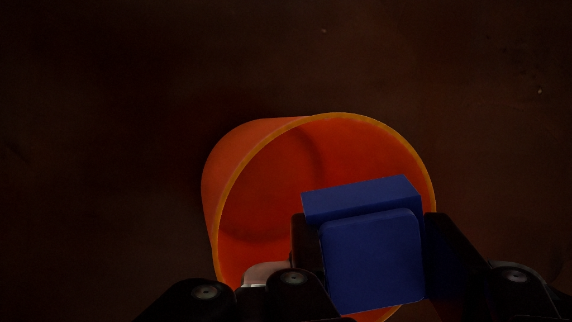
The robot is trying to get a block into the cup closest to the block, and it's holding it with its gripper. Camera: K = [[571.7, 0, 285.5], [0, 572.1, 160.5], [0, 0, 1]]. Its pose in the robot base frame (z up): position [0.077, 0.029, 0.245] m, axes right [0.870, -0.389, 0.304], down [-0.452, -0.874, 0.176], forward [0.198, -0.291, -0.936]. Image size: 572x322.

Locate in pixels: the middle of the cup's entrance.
(331, 232)

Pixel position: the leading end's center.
(359, 230)

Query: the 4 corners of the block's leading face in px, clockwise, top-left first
(300, 192), (403, 173), (415, 267), (316, 285)

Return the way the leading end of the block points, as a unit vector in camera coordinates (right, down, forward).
[-0.05, -0.28, 0.96]

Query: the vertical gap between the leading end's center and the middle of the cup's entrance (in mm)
8.1 mm

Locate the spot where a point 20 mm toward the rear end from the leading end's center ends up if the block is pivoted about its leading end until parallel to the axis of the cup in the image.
(389, 252)

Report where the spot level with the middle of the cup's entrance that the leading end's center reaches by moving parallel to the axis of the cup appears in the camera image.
(348, 223)

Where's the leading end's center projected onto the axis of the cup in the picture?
(341, 240)

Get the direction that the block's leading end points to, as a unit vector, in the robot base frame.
[0.27, -0.02, -0.96]

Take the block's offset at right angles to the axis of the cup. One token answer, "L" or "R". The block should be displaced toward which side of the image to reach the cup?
L

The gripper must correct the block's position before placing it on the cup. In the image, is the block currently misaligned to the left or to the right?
To the right

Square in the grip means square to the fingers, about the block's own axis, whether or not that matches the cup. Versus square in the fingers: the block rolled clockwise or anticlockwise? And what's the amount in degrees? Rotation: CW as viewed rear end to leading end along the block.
Anticlockwise, 12°

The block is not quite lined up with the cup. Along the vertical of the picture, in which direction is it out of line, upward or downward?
Upward

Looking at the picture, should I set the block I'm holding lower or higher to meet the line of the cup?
lower

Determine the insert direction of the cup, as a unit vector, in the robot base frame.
[0.00, 0.00, -1.00]

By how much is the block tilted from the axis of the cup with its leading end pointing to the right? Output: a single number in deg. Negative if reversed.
15

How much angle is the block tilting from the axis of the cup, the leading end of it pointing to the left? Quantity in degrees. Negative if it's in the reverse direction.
-15

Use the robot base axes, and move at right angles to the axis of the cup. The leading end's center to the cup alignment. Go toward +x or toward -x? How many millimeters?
-x, 6.4 mm

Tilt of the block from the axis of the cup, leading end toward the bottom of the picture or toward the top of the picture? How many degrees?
Up, 6°

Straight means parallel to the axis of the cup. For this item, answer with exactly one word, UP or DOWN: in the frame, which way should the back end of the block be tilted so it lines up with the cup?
UP
